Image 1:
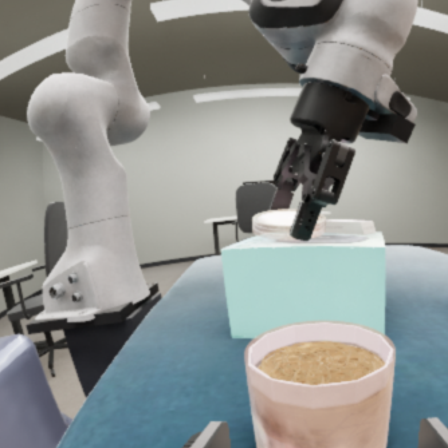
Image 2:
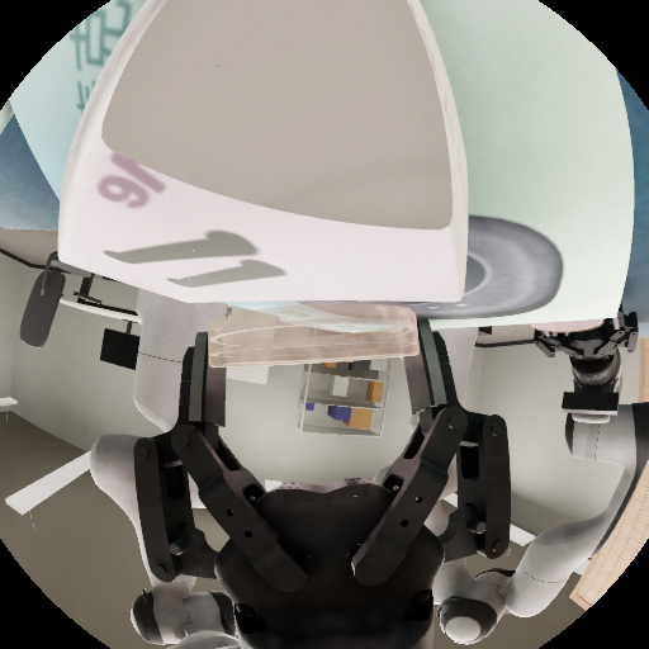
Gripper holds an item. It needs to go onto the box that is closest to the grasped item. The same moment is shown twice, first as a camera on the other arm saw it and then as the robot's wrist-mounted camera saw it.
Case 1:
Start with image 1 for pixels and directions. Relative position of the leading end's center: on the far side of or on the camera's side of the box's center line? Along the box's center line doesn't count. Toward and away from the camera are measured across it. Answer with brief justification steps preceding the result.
Image 1: leading end at (289, 229), box at (313, 236)
Image 2: leading end at (312, 326), box at (318, 280)
Let g be the gap along the axis, d the offset away from image 1's camera, and s the offset to the right in image 1
s ≈ -28.0 mm
In image 1 it looks 9.3 mm out along the axis: 1.0 g + 0.1 d = 9.3
In image 2 it looks 0.6 mm across the axis (right is positive): -0.96 d + 0.29 s = 0.6
Solving: g = 10.2 mm, d = -9.1 mm
So: Camera's side
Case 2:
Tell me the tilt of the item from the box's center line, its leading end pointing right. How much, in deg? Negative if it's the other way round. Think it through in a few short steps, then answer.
Leading end at (289, 229)
10 mm back along its center line: (289, 221)
If it were straight, that would be at (288, 220)
The difference has a component of 0.5 px right
At about 0.89 px/mm, that's 0.5 / 0.89 = 0.6 mm
Its rear end leans asin(0.6 / 10) = 3° that way, so its leading end points left
So: -3
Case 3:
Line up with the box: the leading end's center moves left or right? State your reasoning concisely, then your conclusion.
Leading end at (289, 229), box at (313, 236)
Gap along the axis ≈ 10.3 mm
Pushed straight on, it lands at (289, 238)
Its miss has a component of 24.2 px left
Scale that way ≈ 0.87 px/mm
Offset = 24.2 / 0.87 = 27.8 mm
So: Right
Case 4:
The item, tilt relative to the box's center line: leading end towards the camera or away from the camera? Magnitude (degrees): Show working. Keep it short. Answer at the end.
If it were straight, the item would be seen about 86° from end-on
It's seen about 74° from end-on
Its rear end leans 86 - 74 = 12° towards the camera, so its leading end points away from the camera
So: Away, 12°
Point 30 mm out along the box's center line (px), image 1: (312, 211)
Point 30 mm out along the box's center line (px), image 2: (303, 377)
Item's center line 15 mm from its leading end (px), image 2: (314, 362)
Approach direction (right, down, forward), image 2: [0.14, -0.98, 0.16]
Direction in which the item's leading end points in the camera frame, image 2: [-0.06, -0.99, 0.14]
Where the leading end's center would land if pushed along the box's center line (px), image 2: (316, 302)
